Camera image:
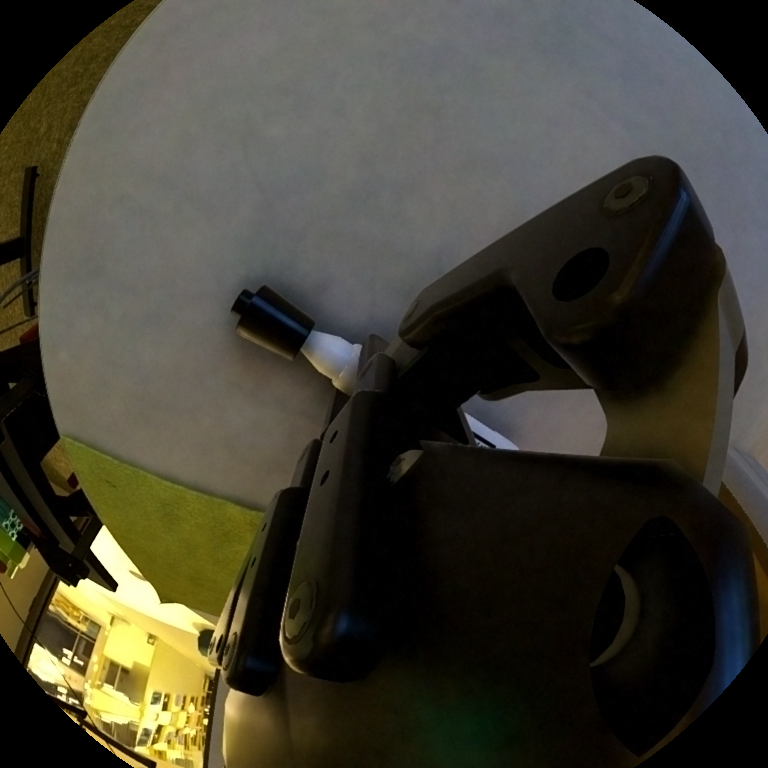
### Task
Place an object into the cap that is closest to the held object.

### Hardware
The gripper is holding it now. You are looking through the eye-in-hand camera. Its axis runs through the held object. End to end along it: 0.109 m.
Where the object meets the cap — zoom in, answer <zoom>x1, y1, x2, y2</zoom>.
<zoom>250, 290, 350, 390</zoom>
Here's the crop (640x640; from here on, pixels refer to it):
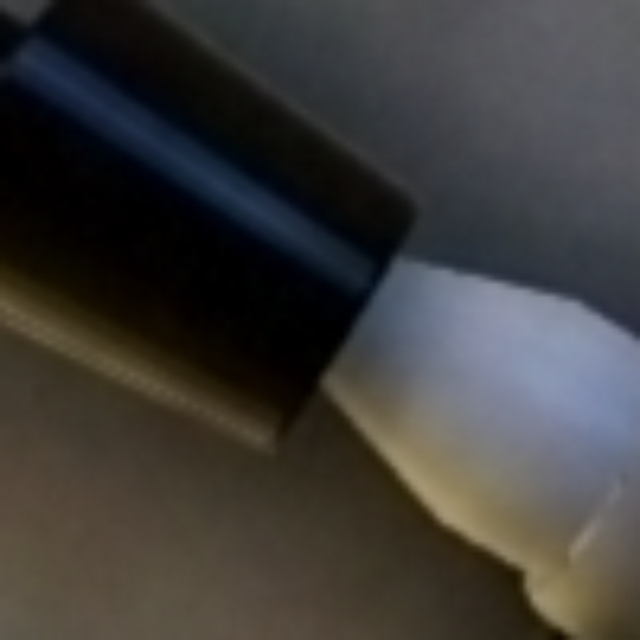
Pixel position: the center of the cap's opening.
[345, 326]
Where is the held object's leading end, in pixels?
[356, 318]
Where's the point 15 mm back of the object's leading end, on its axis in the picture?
[582, 456]
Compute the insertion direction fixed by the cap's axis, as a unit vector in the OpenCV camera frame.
[-0.80, -0.49, -0.33]
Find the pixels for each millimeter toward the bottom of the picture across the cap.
18.2
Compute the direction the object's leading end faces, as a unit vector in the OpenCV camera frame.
[-0.81, -0.49, -0.33]
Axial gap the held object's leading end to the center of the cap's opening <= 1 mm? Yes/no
Yes
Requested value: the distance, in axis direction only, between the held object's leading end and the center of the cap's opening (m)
0.0003 m
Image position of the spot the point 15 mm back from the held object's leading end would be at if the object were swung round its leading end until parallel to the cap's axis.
[581, 456]
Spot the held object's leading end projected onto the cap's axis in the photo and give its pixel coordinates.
[349, 329]
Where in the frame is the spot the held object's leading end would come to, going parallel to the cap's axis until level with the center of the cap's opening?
[352, 315]
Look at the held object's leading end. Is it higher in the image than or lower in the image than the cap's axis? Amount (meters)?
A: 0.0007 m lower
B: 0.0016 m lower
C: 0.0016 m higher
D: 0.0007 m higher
D
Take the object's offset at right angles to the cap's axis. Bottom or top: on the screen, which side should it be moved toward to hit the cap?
bottom
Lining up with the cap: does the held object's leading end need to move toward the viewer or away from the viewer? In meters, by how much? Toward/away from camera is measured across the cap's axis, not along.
Unclear from this view: probably between 0.0090 m toward and 0.0190 m away. I'd look again from closer, or from another side.
